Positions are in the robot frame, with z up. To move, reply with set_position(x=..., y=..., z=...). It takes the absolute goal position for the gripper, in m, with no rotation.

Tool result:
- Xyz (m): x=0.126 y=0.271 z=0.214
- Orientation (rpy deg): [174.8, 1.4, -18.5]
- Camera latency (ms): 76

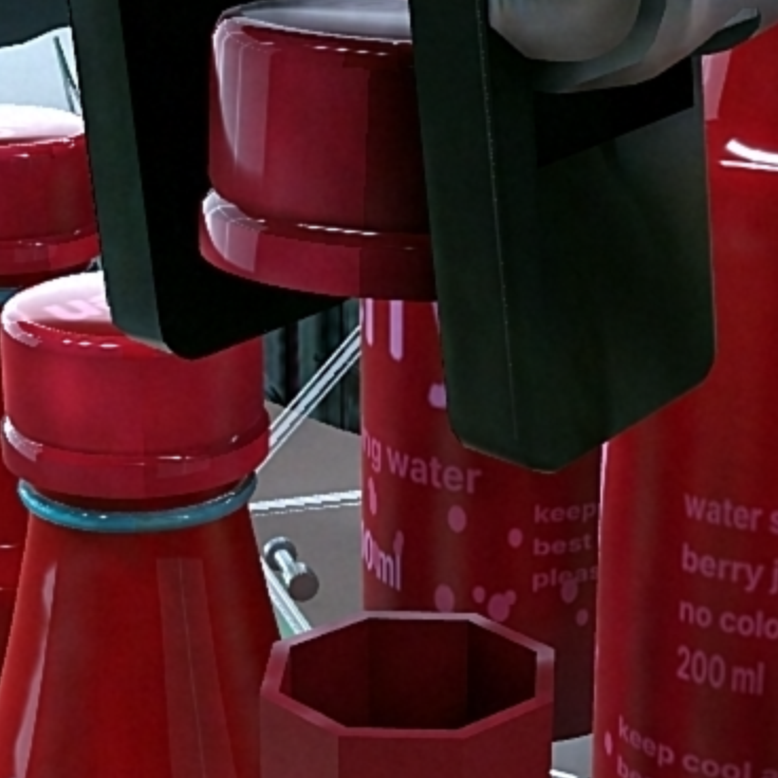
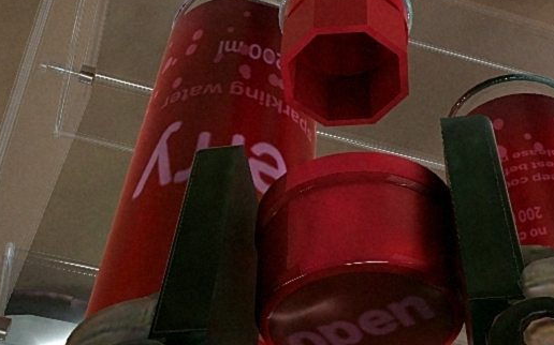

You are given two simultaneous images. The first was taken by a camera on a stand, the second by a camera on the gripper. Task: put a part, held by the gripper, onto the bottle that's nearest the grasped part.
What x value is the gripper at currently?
0.126 m
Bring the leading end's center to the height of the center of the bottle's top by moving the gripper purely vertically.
set_position(x=0.126, y=0.271, z=0.181)
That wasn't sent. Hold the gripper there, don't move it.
set_position(x=0.126, y=0.271, z=0.214)
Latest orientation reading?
[174.8, 1.4, -18.5]
